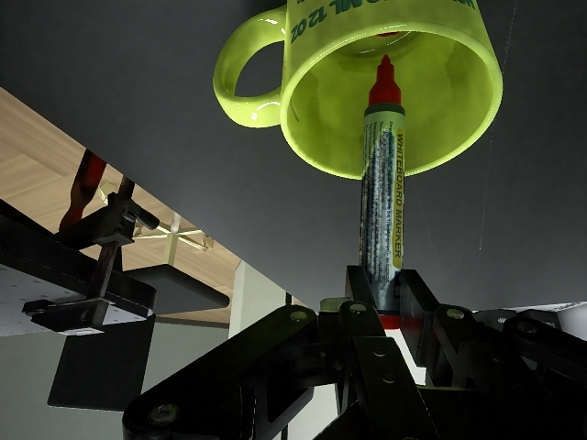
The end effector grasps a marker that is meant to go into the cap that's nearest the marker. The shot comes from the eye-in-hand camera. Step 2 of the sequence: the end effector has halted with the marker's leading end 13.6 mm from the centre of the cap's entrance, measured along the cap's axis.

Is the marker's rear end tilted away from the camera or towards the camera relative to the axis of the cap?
towards
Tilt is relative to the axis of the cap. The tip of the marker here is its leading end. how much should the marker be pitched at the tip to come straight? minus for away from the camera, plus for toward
+10.6°
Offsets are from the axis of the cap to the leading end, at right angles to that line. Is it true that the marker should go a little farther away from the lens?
Yes
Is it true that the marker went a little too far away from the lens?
No
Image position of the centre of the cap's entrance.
(386,28)
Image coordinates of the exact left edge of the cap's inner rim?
(369,29)
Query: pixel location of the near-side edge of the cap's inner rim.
(386,21)
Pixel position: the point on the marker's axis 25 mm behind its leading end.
(384,107)
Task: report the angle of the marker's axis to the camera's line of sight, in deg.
59.2
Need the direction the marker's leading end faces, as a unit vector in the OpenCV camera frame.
[0.06, -0.99, 0.14]
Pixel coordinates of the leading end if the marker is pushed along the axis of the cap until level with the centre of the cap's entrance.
(386,23)
